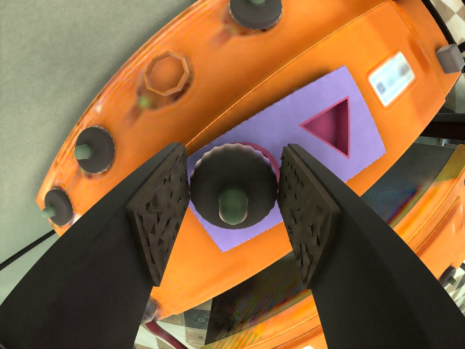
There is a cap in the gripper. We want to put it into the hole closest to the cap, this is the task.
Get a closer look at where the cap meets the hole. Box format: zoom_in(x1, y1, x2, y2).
zoom_in(140, 110, 290, 260)
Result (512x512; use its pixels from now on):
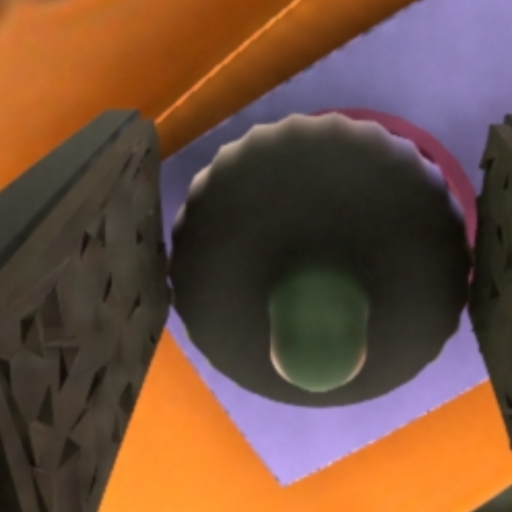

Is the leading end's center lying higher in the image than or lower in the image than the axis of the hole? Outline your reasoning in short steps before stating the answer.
Leading end at (320, 252), hole at (348, 246)
Gap along the axis ≈ 22.7 mm
Pushed straight in, it lands at (325, 215)
Its miss has a component of 30.6 px up in the image
Scale that way ≈ 6.3 px/mm
Offset = 30.6 / 6.3 = 4.9 mm
So: Higher

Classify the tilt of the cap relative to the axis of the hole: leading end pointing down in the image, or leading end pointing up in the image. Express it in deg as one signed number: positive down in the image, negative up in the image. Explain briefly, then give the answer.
Leading end at (320, 252)
20 mm back along its center line: (318, 340)
If it were straight, that would be at (313, 303)
The difference has a component of 38.1 px down in the image
At about 9.7 px/mm, that's 38.1 / 9.7 = 3.9 mm
Its tail end leans asin(3.9 / 20) = 11° that way, so its leading end points up in the image
So: -11

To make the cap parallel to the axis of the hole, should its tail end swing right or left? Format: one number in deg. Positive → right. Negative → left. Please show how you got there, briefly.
Leading end at (320, 252)
20 mm back along its center line: (318, 340)
If it were straight, that would be at (313, 303)
The difference has a component of 5.0 px right
At about 10.3 px/mm, that's 5.0 / 10.3 = 0.5 mm
Its tail end leans asin(0.5 / 20) = 1° that way, so its leading end points left
So: -1

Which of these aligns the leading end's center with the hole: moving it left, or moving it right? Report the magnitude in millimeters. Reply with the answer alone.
3.7 mm right
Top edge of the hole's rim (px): (349, 123)
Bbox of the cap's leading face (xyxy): [176, 110, 464, 371]
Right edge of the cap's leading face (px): (464, 251)
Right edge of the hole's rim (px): (469, 247)
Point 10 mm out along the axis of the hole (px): (349, 263)
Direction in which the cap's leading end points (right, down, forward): [0.02, -0.39, 0.92]
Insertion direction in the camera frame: [0.04, -0.20, 0.98]
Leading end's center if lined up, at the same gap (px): (349, 290)
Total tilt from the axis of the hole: 11°
